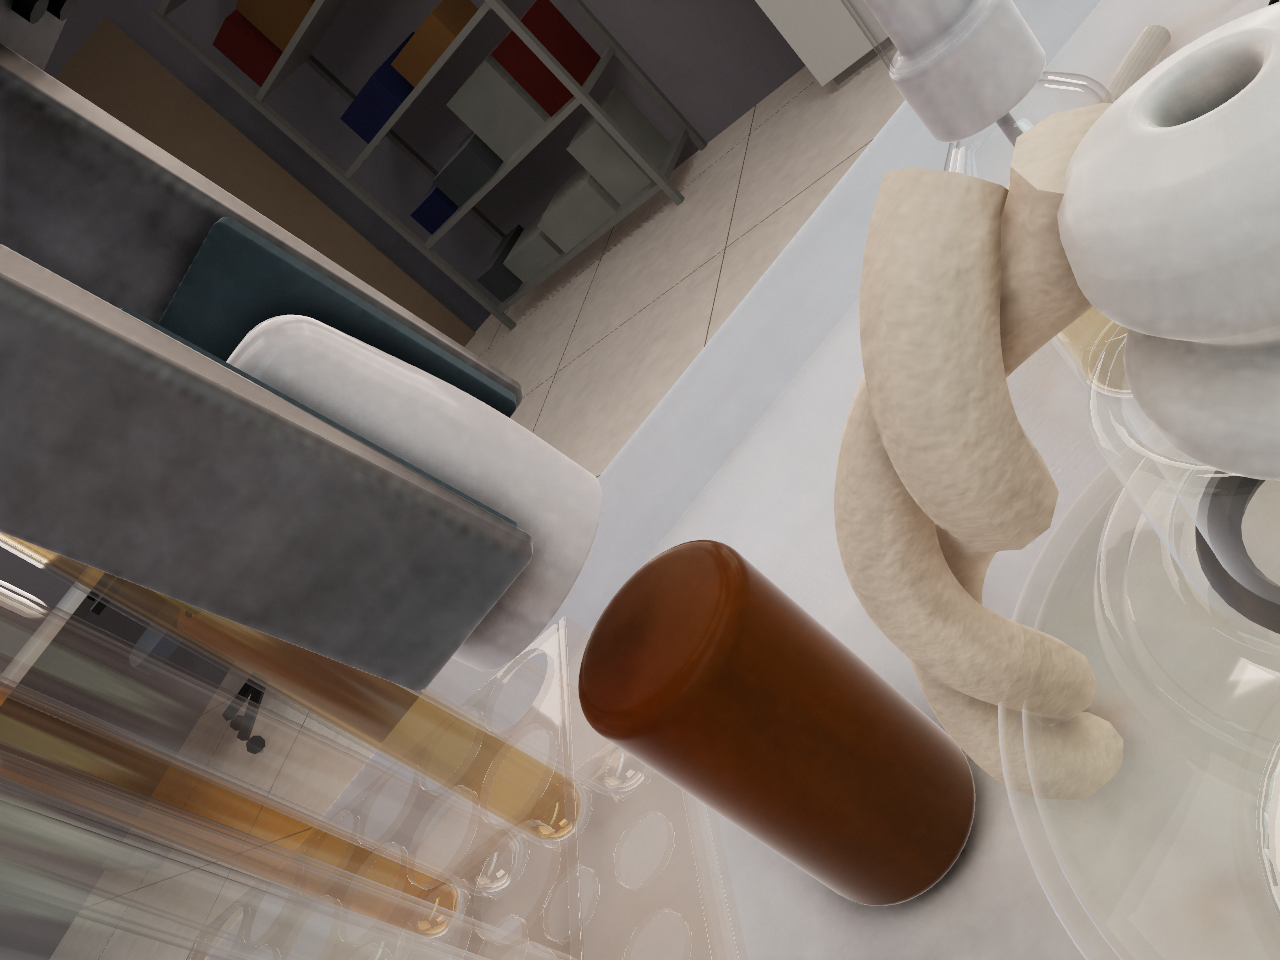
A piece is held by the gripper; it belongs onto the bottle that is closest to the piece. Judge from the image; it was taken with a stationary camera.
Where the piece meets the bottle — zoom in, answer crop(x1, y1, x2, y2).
crop(450, 410, 930, 890)
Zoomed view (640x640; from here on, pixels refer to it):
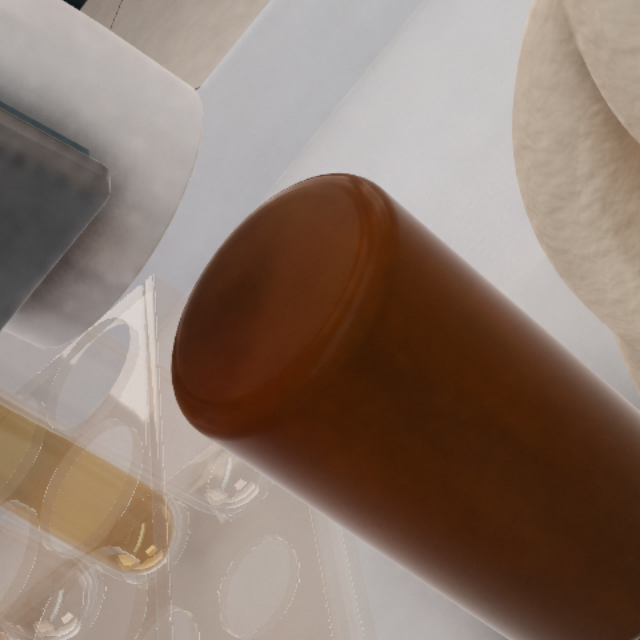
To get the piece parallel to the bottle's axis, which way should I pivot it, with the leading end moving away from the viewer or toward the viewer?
away
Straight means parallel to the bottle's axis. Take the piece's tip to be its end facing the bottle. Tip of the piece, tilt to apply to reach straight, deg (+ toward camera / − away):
-3.0°
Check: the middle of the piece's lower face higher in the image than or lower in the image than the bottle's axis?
lower
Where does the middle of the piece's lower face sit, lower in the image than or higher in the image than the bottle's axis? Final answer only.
lower
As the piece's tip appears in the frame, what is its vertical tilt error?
Tip tilted up
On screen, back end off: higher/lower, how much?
Lower, 5.5°
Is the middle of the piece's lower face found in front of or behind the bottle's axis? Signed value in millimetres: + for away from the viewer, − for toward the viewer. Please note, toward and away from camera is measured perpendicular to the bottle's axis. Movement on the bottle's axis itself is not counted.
+2.0
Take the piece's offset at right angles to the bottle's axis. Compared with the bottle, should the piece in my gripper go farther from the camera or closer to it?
It should go closer to the camera.
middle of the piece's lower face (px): x=112, y=212
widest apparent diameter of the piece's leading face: 302 px
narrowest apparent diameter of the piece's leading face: 102 px
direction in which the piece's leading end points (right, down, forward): [0.77, 0.51, 0.38]
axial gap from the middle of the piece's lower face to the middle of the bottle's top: 18.0 mm
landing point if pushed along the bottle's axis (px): x=239, y=305
